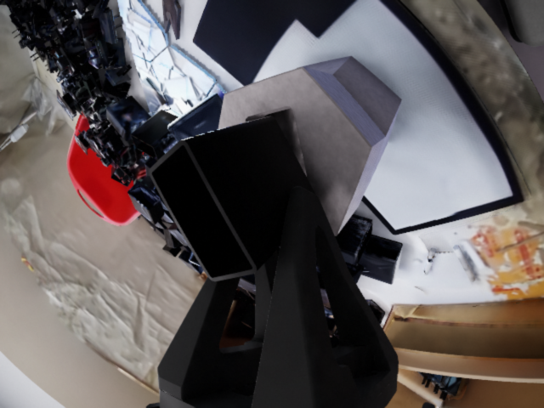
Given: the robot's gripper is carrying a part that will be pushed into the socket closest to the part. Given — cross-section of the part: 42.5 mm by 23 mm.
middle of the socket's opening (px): (277, 160)
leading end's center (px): (277, 169)
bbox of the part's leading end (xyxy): [236, 113, 321, 219]
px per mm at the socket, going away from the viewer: 1.9
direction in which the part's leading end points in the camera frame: [0.48, -0.38, 0.79]
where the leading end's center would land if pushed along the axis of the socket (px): (280, 167)
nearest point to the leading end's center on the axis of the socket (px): (274, 161)
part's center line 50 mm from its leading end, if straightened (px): (194, 207)
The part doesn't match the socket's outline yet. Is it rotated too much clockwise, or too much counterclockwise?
It's rotated too much counterclockwise.
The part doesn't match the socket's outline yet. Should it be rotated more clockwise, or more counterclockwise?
It should be rotated more clockwise.
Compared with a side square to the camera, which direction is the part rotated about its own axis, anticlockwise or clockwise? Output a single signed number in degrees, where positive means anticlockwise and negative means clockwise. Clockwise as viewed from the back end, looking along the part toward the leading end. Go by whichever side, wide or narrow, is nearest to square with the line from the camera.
-3.3
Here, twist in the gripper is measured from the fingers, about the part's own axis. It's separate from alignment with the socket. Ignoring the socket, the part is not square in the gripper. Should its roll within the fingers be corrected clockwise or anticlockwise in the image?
Clockwise
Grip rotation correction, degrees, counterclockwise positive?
-5.3°
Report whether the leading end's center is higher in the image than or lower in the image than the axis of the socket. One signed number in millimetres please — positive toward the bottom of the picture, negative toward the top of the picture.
3.5
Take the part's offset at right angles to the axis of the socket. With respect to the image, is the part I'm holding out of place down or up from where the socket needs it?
down
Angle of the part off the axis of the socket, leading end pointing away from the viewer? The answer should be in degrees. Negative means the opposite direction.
0.5
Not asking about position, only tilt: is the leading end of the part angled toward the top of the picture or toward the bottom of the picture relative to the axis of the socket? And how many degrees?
up, 3.7°
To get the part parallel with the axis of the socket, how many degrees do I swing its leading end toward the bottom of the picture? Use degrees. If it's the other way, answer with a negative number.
3.7
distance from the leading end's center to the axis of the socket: 3.5 mm
